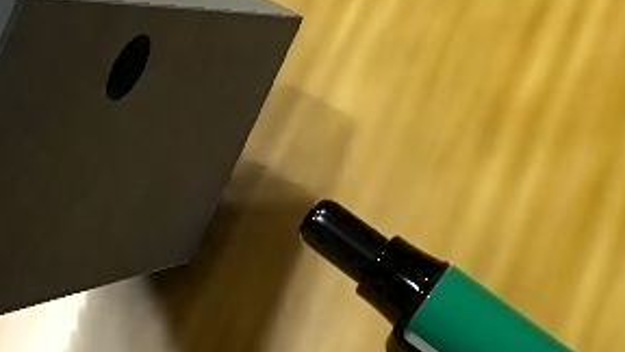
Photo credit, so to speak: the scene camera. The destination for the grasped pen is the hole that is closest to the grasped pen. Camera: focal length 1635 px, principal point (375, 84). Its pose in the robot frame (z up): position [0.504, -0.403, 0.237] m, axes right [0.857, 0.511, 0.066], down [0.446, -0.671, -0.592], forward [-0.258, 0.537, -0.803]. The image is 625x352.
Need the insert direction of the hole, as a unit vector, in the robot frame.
[-1.00, 0.00, 0.00]
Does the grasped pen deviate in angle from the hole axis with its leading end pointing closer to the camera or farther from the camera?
closer
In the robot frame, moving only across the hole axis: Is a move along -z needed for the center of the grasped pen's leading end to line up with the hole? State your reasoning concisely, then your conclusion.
Move down in the image ≈ -5.3 mm, along [0.00, -0.87, -0.49]
Move farther from the camera ≈ -2.9 mm, along [0.00, 0.49, -0.87]
z: -5.3 × -0.49 + -2.9 × -0.87 = 5.1 mm
Answer: no
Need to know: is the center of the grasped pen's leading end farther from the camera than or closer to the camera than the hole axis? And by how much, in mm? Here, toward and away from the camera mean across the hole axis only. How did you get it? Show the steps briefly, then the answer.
Leading end at (308, 214), hole at (128, 67)
Gap along the axis ≈ 29.8 mm
Pushed straight in, it lands at (116, 107)
Its miss has a component of 8.6 px farther from the camera
Scale that way ≈ 2.99 px/mm
Offset = 8.6 / 2.99 = 2.9 mm
Answer: farther, 2.9 mm
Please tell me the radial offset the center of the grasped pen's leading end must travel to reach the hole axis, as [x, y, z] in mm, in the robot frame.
[0.0, 3.3, 5.1]
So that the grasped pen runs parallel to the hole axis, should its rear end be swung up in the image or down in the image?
up
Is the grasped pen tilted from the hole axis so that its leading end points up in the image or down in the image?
up
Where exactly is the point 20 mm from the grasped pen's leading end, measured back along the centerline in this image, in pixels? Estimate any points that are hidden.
(437, 308)
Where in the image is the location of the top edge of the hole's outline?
(147, 34)
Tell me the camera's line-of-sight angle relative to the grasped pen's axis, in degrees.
82°
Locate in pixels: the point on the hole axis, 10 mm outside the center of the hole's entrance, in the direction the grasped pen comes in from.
(192, 102)
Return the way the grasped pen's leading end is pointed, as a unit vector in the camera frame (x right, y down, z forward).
[-0.81, -0.57, 0.15]
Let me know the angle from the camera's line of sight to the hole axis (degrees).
67°
